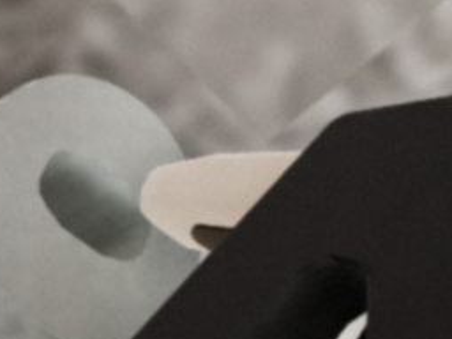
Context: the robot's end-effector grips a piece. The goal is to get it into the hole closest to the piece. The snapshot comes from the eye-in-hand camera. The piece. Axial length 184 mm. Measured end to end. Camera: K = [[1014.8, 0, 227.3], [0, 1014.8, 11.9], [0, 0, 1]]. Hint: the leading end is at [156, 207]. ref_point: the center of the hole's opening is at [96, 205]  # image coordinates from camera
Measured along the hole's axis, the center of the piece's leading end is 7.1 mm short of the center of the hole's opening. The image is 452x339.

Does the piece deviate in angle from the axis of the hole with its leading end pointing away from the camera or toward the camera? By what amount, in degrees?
5° away
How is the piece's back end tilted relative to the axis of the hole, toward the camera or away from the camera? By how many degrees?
5° toward
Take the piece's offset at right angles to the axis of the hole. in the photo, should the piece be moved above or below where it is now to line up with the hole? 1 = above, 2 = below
1
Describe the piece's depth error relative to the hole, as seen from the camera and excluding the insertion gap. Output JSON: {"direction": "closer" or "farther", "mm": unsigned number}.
{"direction": "farther", "mm": 1}
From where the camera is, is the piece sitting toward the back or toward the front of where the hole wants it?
back
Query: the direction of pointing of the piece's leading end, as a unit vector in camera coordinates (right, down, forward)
[-0.69, 0.11, 0.72]
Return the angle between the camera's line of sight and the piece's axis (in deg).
39
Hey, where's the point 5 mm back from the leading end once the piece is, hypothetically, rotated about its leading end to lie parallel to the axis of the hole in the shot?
[190, 193]
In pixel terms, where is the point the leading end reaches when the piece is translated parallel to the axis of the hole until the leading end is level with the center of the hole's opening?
[112, 224]
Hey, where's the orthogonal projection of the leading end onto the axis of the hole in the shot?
[140, 187]
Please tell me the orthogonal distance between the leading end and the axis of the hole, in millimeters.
3
